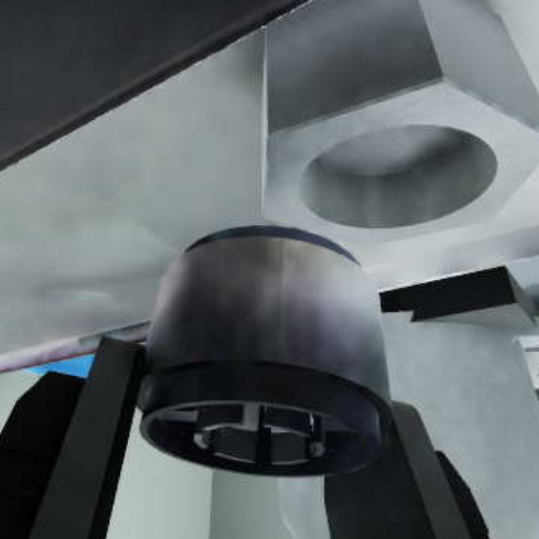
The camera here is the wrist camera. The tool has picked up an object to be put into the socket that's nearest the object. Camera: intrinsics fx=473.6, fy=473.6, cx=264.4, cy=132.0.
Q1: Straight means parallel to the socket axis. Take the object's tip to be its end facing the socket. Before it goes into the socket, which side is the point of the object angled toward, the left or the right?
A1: It's angled toward the right.
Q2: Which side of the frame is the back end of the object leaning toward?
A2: Left
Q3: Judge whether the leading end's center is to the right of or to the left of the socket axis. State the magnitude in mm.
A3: 24.2 mm left
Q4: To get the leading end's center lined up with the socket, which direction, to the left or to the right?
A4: Right
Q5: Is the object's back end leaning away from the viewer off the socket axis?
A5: No
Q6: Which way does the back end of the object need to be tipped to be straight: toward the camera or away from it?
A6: The back end needs to be tipped away from the camera.
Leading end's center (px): x=270, y=283
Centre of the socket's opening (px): x=394, y=184
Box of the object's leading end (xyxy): [177, 225, 366, 327]
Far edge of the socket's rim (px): x=390, y=228
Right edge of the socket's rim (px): x=495, y=176
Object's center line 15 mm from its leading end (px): x=263, y=374
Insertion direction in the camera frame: [0.00, -0.79, 0.62]
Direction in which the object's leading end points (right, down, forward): [0.08, -0.67, 0.74]
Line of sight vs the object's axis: 60°
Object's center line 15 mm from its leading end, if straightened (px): x=271, y=380
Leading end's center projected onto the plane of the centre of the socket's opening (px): x=269, y=185
